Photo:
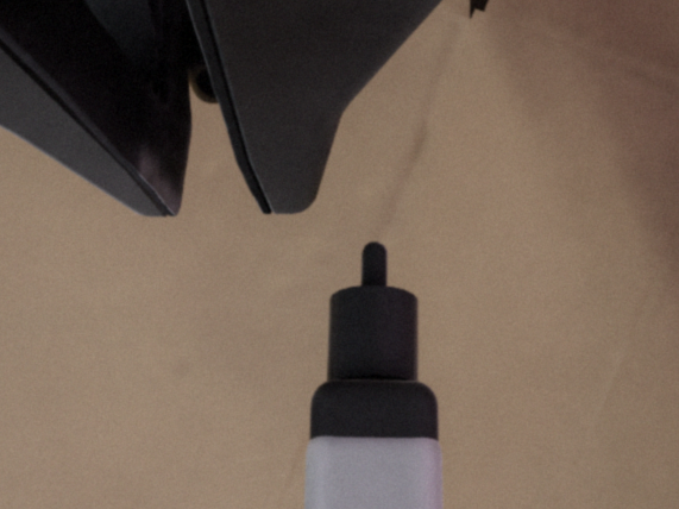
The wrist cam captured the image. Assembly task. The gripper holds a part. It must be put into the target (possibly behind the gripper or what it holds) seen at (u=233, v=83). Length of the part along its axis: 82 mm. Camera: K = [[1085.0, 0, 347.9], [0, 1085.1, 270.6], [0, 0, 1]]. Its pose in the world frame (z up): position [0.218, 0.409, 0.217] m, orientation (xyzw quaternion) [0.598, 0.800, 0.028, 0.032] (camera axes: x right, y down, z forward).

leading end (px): x=374, y=242
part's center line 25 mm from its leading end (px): x=373, y=471
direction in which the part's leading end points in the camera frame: [0.02, -0.93, 0.37]
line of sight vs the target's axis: 68 deg
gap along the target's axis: 20.6 mm
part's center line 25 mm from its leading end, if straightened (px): x=369, y=475
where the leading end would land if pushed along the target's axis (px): x=378, y=65
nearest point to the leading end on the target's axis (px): x=224, y=252
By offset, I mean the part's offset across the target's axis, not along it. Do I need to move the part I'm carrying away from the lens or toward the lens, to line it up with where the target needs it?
I need to move it away from the lens.
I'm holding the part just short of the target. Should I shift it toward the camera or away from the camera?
I should shift it away from the camera.
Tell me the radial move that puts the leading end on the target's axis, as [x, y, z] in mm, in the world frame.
[6.3, -16.1, -6.2]
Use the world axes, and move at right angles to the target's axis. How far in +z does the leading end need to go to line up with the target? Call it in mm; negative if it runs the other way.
-6.2
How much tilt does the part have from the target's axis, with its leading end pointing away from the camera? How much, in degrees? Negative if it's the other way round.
10
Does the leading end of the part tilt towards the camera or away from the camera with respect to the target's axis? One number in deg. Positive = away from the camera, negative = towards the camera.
10
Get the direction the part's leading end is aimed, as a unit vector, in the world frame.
[-0.86, -0.25, -0.45]
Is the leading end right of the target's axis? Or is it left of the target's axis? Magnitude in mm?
right, 16.7 mm
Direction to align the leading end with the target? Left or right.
left
